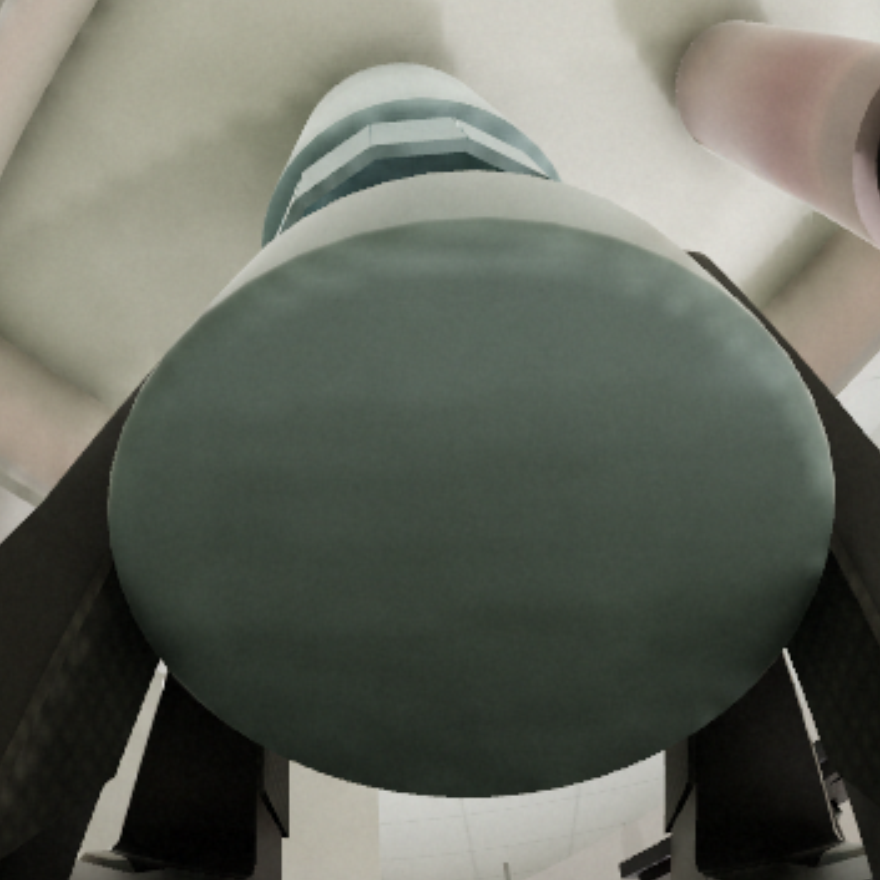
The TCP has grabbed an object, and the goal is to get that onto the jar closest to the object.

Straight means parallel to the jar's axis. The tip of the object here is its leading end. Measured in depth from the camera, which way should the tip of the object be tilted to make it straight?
Toward the camera
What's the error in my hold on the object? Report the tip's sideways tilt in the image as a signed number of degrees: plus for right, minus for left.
5.6°
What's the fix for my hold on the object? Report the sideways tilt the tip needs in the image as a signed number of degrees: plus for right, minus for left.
-5.6°
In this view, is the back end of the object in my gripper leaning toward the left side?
Yes
